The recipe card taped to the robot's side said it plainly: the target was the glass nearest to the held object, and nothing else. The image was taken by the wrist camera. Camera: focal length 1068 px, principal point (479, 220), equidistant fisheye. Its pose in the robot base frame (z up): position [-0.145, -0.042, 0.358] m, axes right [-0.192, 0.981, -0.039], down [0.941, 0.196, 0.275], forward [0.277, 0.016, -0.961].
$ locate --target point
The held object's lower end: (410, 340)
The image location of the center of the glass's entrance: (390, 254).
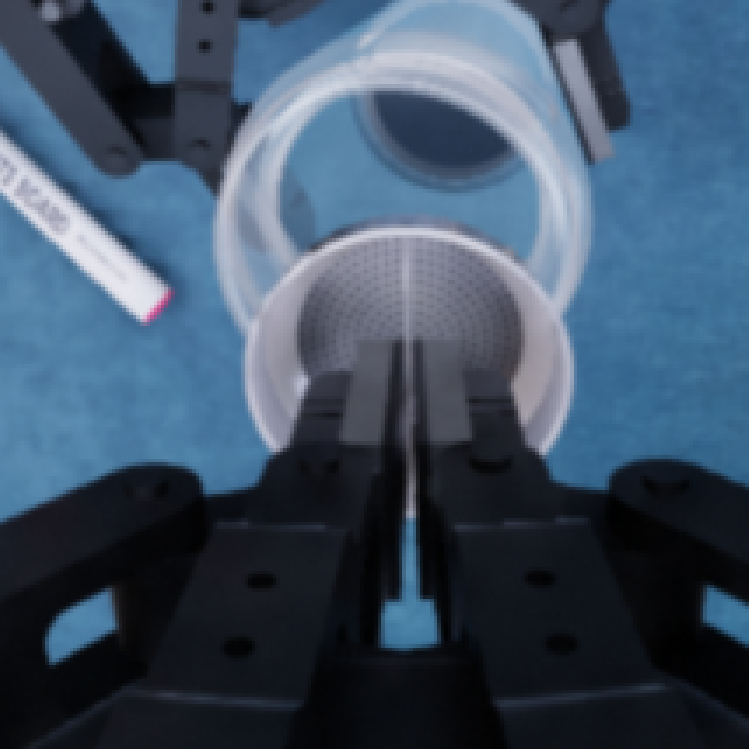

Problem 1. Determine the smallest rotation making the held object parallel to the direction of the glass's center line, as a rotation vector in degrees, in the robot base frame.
[5, -3, 0]
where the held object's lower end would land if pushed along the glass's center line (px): (413, 328)
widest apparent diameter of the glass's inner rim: 329 px
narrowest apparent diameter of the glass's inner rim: 308 px
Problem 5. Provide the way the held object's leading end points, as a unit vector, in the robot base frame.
[-0.05, -0.09, -0.99]
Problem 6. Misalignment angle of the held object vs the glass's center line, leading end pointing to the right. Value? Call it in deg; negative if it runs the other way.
-6
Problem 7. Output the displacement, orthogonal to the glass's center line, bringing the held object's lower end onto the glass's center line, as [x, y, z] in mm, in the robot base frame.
[-12.1, -6.0, 0.0]
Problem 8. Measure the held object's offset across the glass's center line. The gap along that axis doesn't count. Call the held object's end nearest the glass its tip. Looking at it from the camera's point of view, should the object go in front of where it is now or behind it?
front
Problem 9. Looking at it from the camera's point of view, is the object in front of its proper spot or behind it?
behind
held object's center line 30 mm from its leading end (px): (406, 435)
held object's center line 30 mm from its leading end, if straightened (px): (388, 422)
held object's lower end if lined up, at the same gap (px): (386, 265)
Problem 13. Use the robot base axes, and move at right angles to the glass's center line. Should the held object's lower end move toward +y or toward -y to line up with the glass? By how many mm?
-y, 6.0 mm
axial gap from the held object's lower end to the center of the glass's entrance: 5.7 mm
